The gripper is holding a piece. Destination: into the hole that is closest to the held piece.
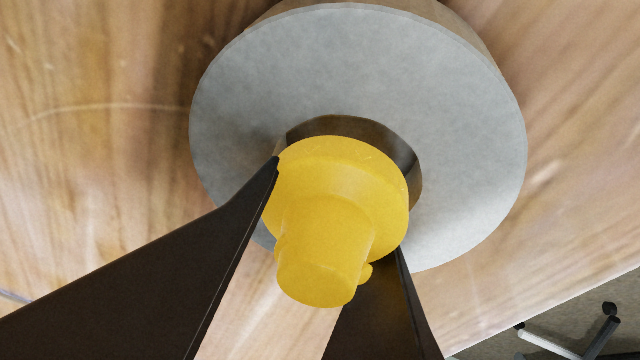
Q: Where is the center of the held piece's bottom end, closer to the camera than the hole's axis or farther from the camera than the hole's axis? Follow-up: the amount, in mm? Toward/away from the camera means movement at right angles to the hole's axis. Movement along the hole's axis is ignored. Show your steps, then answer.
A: Leading end at (336, 194), hole at (343, 182)
Gap along the axis ≈ 1.7 mm
Pushed straight in, it lands at (337, 190)
Its miss has a component of 9.8 px farther from the camera
Scale that way ≈ 2.59 px/mm
Offset = 9.8 / 2.59 = 3.8 mm
So: 3.8 mm farther

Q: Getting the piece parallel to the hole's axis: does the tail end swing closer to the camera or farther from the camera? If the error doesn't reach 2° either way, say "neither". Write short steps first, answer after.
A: If it were straight, the piece would be seen about 43° from end-on
It's seen about 43° from end-on
Its tail end leans 43 - 43 = 0°
So: neither

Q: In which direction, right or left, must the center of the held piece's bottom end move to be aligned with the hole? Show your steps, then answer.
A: Leading end at (336, 194), hole at (343, 182)
Gap along the axis ≈ 1.7 mm
Pushed straight in, it lands at (337, 190)
Its miss has a component of 4.4 px left
Scale that way ≈ 3.47 px/mm
Offset = 4.4 / 3.47 = 1.3 mm
So: right

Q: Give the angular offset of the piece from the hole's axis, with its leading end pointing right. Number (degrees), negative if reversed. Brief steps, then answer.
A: Leading end at (336, 194)
30 mm back along its center line: (314, 284)
If it were straight, that would be at (316, 285)
The difference has a component of 1.5 px left
At about 4.52 px/mm, that's 1.5 / 4.52 = 0.3 mm
Its tail end leans asin(0.3 / 30) = 1° that way, so its leading end points right
So: 1
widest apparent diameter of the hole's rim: 154 px
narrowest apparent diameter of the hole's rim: 117 px
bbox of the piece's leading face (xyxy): [269, 135, 408, 241]
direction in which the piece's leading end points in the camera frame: [0.19, -0.63, 0.75]
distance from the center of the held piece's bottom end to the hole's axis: 4.0 mm
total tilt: 1°
